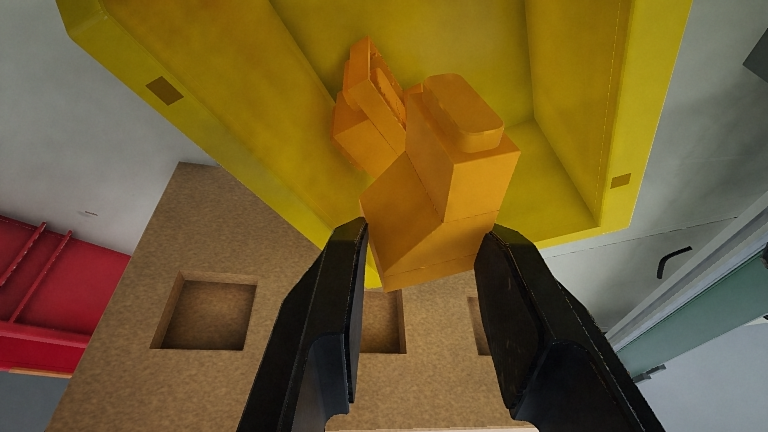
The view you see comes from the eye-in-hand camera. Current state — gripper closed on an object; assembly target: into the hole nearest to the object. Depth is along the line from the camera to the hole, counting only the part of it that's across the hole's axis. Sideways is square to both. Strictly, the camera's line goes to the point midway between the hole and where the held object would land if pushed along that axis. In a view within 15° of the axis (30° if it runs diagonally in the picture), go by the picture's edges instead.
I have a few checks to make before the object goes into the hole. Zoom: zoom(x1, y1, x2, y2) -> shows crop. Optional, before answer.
zoom(180, 0, 590, 410)
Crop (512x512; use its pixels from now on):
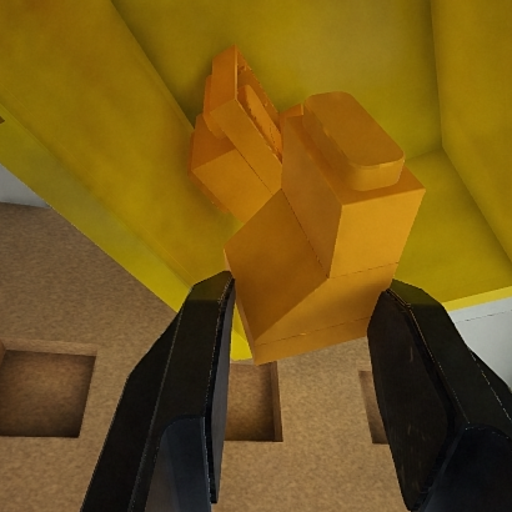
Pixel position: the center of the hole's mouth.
(235, 393)
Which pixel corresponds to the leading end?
(294, 302)
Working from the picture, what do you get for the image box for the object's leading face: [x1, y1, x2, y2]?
[226, 250, 371, 366]
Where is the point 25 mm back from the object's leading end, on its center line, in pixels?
(300, 235)
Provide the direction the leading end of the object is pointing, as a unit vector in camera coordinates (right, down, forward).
[0.02, 0.65, 0.76]
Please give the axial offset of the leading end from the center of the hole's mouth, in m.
0.0698
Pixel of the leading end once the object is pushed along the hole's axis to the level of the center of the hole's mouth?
(243, 395)
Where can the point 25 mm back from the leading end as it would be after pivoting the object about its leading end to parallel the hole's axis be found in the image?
(327, 241)
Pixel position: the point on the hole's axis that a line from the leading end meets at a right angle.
(283, 298)
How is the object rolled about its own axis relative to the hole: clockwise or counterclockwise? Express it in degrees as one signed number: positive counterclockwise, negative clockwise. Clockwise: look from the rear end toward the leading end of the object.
13
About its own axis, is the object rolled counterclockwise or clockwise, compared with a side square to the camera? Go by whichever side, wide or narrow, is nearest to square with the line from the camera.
Counterclockwise
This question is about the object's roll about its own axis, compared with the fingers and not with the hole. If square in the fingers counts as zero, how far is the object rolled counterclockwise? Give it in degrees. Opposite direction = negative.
17
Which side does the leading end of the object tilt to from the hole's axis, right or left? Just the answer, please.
Right
